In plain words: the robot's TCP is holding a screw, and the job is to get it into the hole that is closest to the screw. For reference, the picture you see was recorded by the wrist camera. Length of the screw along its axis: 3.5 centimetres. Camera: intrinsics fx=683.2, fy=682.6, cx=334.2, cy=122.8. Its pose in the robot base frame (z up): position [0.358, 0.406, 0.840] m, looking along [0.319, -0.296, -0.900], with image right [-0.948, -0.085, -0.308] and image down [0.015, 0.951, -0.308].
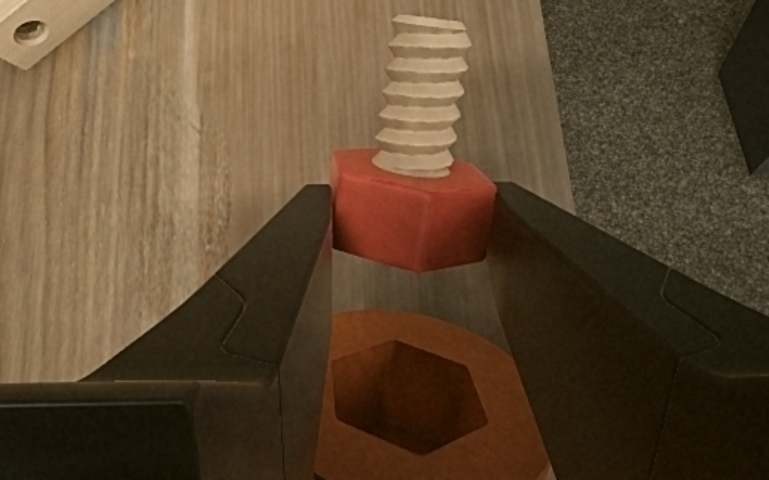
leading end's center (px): (400, 239)
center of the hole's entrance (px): (406, 390)
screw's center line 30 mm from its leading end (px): (428, 53)
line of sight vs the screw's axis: 70.4 degrees
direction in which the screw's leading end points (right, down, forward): [-0.12, 0.97, 0.19]
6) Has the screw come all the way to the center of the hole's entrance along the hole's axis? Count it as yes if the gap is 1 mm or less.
no
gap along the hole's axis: 37.9 mm
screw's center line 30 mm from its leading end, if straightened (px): (427, 56)
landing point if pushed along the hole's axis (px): (372, 433)
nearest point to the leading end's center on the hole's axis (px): (435, 212)
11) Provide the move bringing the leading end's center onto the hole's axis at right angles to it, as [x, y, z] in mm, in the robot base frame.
[-3.1, -6.8, -11.9]
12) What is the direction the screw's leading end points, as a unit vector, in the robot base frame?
[0.19, 0.88, -0.43]
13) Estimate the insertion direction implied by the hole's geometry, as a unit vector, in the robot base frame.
[0.21, 0.83, -0.53]
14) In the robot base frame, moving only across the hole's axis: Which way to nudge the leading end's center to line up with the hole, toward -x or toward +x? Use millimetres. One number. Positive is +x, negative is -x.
-3.1
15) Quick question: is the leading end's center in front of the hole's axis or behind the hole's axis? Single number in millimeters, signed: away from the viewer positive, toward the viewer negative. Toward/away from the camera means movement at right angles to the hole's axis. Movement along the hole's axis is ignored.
-13.2
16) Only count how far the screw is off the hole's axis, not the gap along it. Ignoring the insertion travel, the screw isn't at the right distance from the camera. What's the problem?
It's too close to the camera.
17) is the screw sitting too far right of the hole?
no
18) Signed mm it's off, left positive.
4.9 mm
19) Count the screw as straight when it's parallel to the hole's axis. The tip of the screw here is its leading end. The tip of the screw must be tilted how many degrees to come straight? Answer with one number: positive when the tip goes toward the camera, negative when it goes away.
-6.4°
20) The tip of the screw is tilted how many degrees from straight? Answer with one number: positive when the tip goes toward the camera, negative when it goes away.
+6.4°
